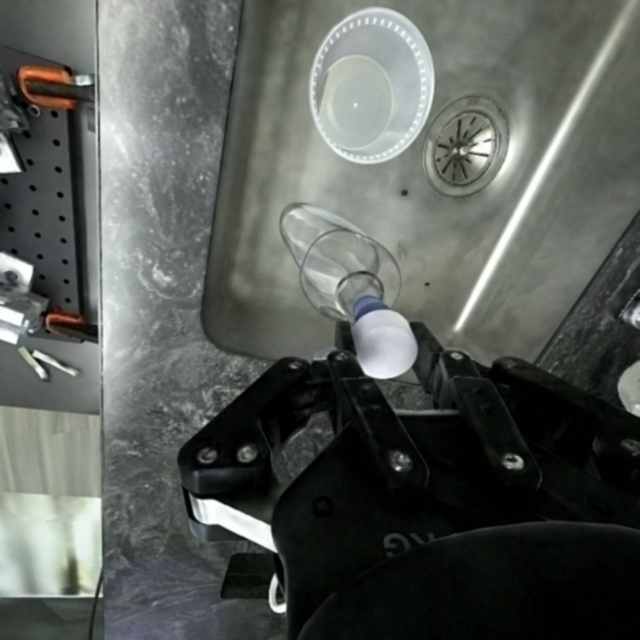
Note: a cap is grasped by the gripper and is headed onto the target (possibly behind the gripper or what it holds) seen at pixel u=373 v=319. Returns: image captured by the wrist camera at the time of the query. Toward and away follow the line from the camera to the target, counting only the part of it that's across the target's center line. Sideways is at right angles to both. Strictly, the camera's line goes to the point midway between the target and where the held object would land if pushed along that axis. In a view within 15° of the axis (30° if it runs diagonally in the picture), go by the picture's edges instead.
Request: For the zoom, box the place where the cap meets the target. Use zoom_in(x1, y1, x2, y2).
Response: zoom_in(310, 280, 420, 390)
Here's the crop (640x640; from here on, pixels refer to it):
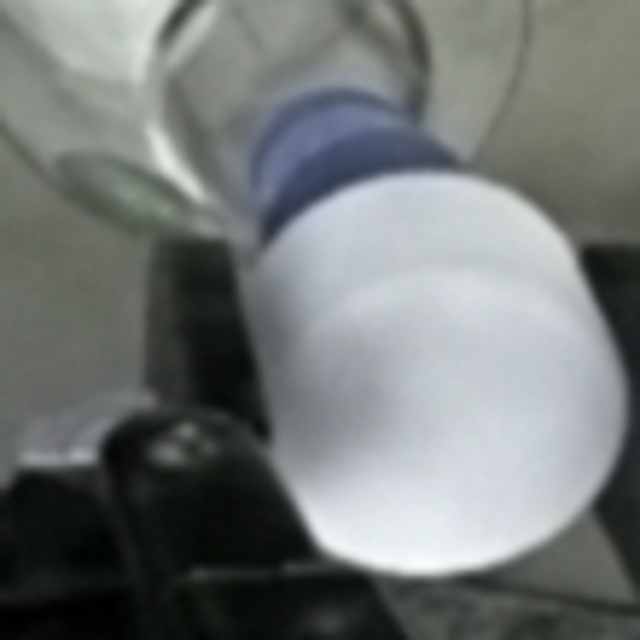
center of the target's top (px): [370, 229]
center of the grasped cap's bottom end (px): [408, 324]
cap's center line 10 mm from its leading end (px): [428, 385]
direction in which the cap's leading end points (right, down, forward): [0.00, -0.49, 0.87]
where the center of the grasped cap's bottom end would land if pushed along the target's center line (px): [394, 299]

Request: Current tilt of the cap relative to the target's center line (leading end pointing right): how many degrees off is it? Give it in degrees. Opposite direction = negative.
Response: 6

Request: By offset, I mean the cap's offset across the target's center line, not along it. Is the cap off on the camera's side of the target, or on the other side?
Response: the other side

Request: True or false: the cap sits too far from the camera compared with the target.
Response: True
